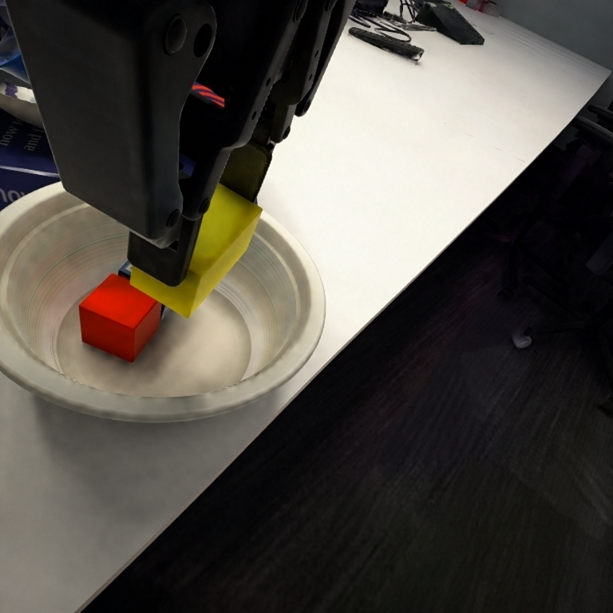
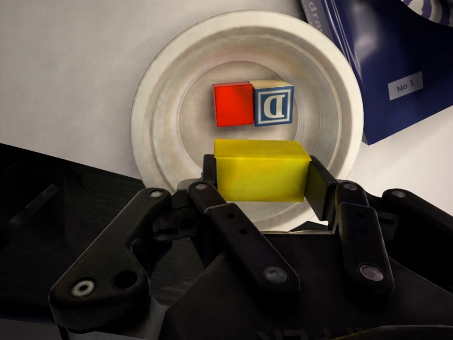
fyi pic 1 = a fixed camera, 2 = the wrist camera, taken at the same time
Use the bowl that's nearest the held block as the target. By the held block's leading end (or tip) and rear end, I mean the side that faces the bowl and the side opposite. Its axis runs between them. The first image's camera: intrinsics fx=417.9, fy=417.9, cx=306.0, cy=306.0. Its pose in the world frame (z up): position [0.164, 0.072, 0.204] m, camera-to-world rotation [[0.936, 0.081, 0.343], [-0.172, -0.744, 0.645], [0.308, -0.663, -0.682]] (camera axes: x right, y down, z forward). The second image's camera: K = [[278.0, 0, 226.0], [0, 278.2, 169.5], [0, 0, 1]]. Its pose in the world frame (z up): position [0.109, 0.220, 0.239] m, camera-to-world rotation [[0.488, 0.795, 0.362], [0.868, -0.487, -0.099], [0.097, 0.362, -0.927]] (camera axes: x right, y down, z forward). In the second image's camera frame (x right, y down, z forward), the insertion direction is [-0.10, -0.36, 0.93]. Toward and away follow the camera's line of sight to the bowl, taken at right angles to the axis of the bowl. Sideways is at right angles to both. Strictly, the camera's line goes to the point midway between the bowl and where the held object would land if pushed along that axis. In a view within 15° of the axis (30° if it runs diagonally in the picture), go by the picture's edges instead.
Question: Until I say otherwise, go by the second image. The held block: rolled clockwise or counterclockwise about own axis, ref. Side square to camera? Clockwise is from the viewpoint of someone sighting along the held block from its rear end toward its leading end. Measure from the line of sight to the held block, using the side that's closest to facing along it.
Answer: Clockwise

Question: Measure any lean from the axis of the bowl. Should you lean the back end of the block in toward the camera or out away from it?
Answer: toward

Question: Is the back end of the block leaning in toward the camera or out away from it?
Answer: away

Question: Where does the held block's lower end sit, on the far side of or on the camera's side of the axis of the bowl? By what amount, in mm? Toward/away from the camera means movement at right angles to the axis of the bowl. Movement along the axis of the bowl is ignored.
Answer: 10.3 mm to the far side

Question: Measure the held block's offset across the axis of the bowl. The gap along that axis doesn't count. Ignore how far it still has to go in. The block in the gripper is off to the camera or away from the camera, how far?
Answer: Away from the camera, 10.3 mm.

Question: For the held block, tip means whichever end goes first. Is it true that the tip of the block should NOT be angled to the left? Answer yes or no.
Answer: no

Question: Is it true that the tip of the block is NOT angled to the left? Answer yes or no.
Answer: yes
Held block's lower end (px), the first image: [193, 265]
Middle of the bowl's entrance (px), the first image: [169, 267]
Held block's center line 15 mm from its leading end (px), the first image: [199, 243]
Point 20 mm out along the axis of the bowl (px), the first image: [173, 234]
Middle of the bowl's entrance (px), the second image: [250, 142]
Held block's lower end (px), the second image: [254, 159]
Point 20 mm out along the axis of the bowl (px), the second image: [256, 151]
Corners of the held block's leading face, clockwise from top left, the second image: [214, 138], [298, 140], [292, 179], [213, 177]
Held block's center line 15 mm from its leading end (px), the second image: [257, 170]
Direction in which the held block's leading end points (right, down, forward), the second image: [-0.03, -0.46, 0.89]
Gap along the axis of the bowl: 5.4 mm
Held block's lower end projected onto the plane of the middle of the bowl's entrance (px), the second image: [253, 157]
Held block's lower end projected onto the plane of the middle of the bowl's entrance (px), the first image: [192, 273]

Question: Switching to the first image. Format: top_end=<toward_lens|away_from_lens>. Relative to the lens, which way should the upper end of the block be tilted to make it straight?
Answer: top_end=away_from_lens

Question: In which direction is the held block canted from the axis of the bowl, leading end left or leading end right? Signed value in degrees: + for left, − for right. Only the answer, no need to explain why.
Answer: +4

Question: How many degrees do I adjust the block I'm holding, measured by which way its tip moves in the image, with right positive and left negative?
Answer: 4°
